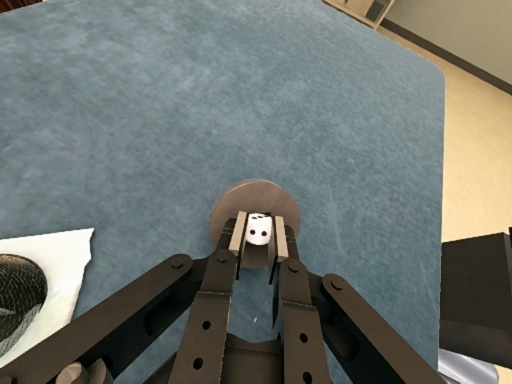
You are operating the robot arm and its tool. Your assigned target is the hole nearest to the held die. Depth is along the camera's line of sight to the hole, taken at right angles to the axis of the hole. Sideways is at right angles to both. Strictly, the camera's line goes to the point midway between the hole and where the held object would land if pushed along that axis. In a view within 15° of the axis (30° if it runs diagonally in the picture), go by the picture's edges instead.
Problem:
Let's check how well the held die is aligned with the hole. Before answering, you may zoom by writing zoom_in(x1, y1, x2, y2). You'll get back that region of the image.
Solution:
zoom_in(210, 180, 310, 280)
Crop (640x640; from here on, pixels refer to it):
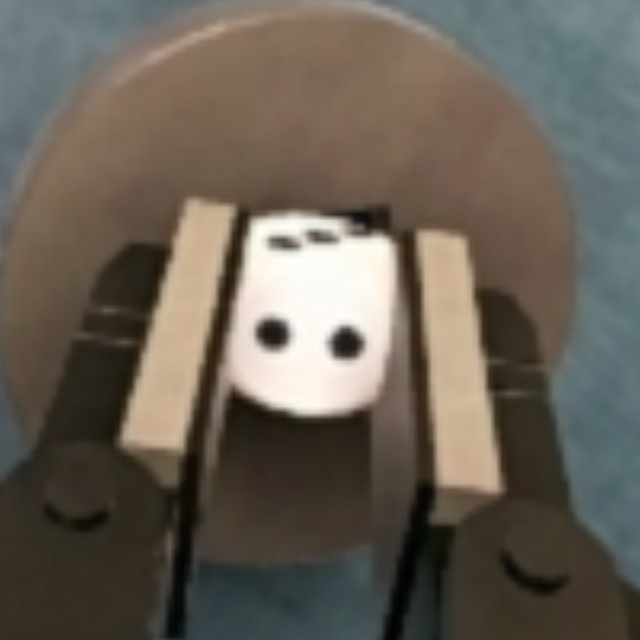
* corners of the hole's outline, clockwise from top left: [201, 228], [391, 204], [396, 377], [214, 404]
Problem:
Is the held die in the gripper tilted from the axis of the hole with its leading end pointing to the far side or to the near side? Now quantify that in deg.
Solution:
far side, 10°
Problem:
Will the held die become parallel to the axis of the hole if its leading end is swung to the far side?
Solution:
no
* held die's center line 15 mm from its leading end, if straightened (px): [344, 343]
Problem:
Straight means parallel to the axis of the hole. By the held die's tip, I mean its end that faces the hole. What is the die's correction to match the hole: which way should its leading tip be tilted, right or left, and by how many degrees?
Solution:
Left, 10 degrees
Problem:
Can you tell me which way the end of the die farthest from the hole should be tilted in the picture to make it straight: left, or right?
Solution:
Right
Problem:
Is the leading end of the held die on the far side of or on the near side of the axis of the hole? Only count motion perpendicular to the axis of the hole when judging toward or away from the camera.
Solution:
near side
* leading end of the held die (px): [313, 284]
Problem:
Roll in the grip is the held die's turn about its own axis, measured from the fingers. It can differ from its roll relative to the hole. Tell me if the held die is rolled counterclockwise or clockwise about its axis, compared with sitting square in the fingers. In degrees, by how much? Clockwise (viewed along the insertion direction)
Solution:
0°
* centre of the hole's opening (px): [302, 305]
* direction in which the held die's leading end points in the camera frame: [0.04, -0.16, 0.99]
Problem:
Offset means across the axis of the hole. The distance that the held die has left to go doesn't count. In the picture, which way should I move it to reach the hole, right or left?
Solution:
left
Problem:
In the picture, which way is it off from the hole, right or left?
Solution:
right
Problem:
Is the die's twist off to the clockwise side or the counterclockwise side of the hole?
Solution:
clockwise
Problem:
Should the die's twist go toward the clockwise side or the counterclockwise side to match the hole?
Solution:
counterclockwise
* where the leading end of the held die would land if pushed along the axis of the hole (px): [306, 273]
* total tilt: 15°
